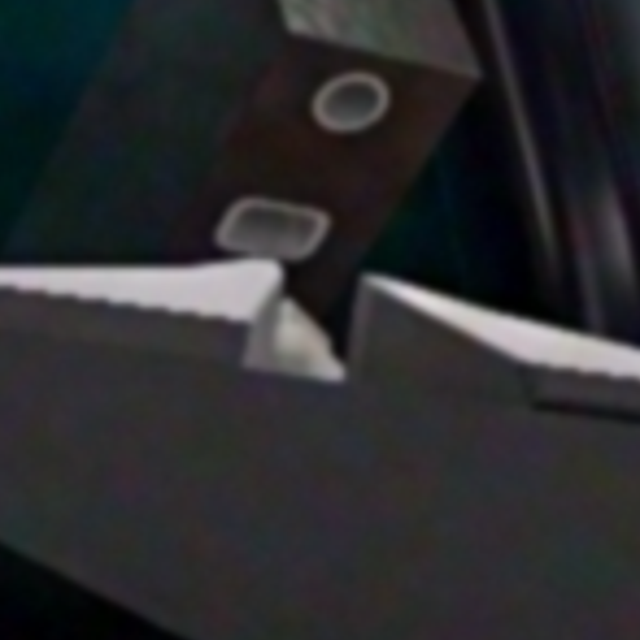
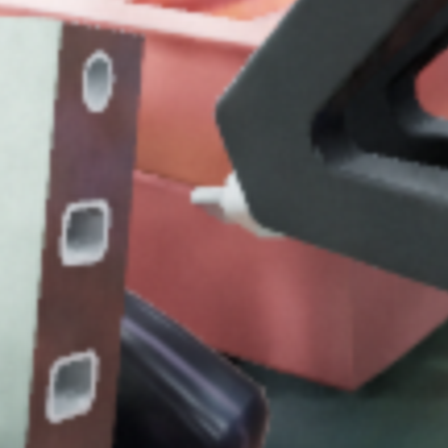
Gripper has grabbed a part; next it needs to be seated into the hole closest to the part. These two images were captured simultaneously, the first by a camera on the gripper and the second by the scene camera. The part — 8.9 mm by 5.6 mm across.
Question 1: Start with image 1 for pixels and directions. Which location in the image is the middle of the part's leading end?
(303, 322)

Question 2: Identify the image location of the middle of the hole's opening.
(272, 230)

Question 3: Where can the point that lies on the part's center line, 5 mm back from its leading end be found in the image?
(301, 352)

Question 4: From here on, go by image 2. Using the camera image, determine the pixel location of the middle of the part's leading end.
(208, 206)

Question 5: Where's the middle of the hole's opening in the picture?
(85, 232)

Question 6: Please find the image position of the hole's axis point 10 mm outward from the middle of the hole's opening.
(154, 242)

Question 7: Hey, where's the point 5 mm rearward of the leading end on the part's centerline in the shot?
(239, 205)

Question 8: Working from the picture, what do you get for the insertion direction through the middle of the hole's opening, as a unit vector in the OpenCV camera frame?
[-0.87, -0.04, 0.50]

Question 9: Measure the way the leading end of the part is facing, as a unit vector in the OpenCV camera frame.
[-0.67, 0.13, 0.73]

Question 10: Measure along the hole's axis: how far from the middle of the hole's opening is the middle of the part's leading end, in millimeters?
18.2 mm

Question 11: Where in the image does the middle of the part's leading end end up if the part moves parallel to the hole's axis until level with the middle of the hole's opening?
(77, 189)

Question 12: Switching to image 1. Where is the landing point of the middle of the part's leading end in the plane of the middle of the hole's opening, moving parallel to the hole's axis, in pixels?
(269, 189)

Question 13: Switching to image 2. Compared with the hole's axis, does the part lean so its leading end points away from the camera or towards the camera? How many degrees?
away, 19.7°

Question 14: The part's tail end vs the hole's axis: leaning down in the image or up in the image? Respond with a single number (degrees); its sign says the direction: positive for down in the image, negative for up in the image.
-6.5

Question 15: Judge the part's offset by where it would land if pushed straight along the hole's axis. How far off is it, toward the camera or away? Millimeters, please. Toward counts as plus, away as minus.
+3.5 mm

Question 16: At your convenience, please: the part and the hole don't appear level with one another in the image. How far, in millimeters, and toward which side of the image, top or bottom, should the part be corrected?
Toward the bottom, 5.2 mm

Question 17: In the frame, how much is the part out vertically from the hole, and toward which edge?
5.2 mm, toward the top edge

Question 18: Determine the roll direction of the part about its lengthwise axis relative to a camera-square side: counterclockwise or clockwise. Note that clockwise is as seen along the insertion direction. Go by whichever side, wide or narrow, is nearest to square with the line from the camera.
clockwise

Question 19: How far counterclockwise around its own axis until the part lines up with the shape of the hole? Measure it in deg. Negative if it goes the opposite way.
25.2
